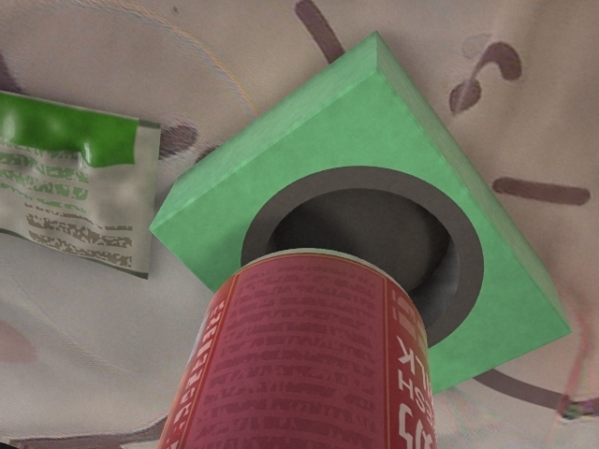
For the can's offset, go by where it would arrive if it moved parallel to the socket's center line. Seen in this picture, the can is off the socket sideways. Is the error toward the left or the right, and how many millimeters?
Toward the left, 12.7 mm
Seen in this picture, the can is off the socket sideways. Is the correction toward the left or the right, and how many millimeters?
Toward the right, 12.7 mm
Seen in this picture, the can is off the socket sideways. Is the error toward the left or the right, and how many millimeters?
Toward the left, 12.7 mm
